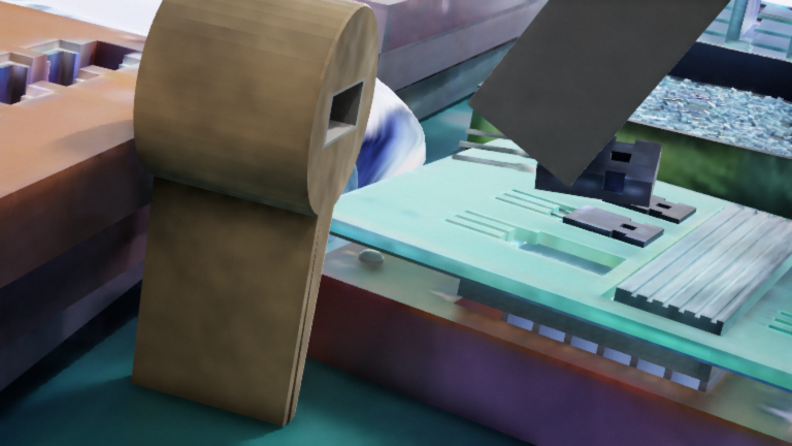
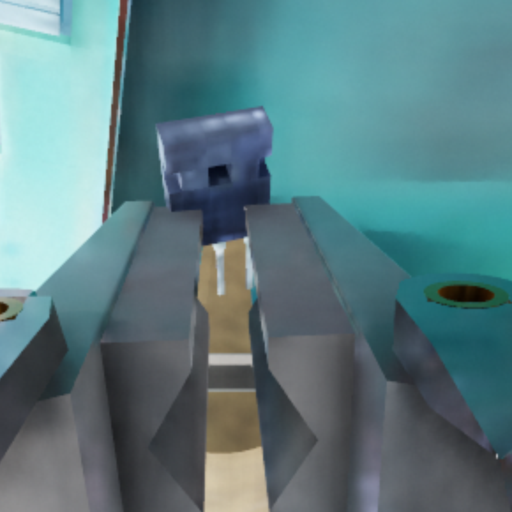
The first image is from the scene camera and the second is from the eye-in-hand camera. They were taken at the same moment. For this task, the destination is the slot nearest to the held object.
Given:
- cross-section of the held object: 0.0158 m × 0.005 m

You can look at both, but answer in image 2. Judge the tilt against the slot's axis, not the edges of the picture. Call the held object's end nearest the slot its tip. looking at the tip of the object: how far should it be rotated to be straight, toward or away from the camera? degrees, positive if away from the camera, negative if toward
-4.4°

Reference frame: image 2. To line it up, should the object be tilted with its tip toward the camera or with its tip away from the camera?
Tilt it 4.4° with its tip toward the camera.

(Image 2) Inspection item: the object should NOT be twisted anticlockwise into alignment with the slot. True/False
True

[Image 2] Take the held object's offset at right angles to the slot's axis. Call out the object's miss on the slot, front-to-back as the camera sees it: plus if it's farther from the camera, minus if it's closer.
+0.7 mm

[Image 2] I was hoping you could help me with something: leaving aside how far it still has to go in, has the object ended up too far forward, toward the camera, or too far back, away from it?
back

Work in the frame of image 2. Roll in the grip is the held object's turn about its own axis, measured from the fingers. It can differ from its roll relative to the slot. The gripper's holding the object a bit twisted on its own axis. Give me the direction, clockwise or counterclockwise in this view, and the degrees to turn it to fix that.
Clockwise, 13.4°

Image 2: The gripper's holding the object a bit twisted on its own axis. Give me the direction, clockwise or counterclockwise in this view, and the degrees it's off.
Counterclockwise, 13.4°

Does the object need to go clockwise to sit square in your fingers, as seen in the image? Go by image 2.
Yes
